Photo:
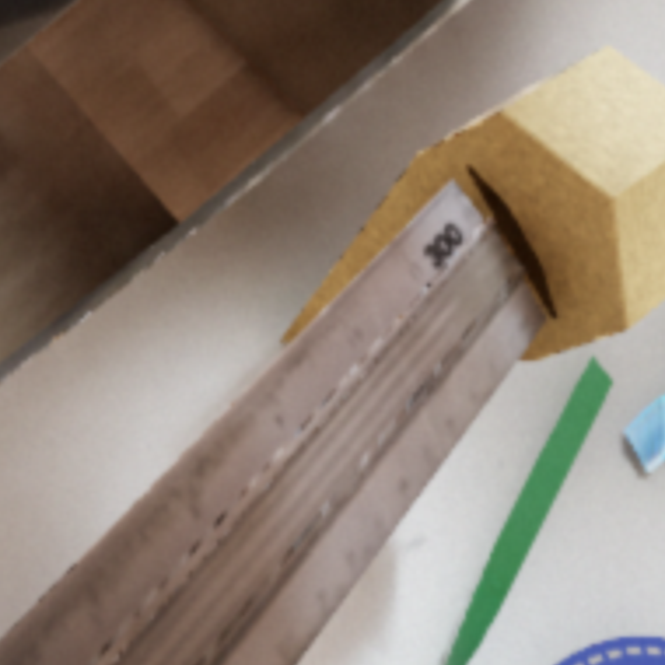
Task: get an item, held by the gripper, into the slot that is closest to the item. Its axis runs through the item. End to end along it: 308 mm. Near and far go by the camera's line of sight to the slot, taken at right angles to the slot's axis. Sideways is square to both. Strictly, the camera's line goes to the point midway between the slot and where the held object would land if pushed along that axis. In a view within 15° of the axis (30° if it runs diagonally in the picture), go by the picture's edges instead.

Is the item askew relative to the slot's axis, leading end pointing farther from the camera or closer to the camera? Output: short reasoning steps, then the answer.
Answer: Leading end at (503, 247)
50 mm back along its center line: (396, 374)
If it were straight, that would be at (327, 370)
The difference has a component of 45.7 px closer to the camera
At about 3.66 px/mm, that's 45.7 / 3.66 = 12.5 mm
Its rear end leans asin(12.5 / 50) = 14° that way, so its leading end points farther from the camera
Answer: farther

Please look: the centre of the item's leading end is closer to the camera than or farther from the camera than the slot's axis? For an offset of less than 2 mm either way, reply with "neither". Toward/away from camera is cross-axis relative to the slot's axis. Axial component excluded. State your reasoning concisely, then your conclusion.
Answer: Leading end at (503, 247), slot at (517, 239)
Gap along the axis ≈ 4.7 mm
Pushed straight in, it lands at (517, 237)
Its miss has a component of 1.7 px closer to the camera
Scale that way ≈ 3.64 px/mm
Offset = 1.7 / 3.64 = 0.5 mm
Answer: neither

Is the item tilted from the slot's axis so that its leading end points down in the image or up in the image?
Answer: up
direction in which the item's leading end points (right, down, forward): [0.46, -0.25, 0.85]
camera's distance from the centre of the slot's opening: 33.9 cm
